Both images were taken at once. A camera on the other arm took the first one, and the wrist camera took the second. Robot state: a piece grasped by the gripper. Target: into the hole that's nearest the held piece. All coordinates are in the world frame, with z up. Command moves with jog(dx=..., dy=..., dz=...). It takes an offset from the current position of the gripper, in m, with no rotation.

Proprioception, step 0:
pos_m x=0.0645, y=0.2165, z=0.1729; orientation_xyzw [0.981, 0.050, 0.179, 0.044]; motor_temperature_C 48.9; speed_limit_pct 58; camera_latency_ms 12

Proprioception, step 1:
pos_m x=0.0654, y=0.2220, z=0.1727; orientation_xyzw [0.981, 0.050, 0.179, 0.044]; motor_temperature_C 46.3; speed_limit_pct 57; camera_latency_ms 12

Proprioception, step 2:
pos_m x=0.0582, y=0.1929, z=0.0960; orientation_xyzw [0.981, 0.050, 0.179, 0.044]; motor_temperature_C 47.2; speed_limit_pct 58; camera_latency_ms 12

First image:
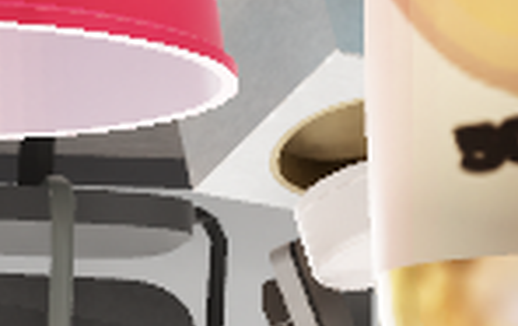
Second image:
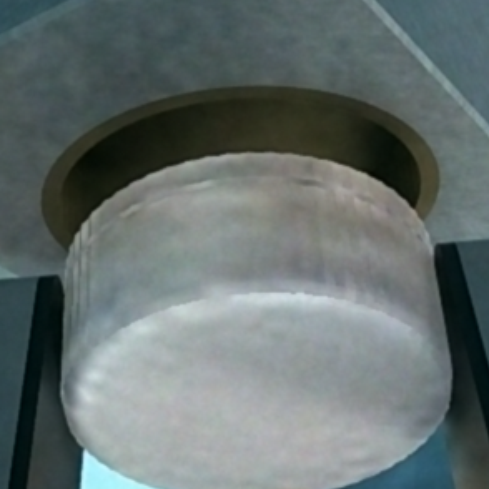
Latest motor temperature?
47.2 C
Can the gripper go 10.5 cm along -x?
jog(dx=-0.1050, dy=0.0000, dz=0.0000)
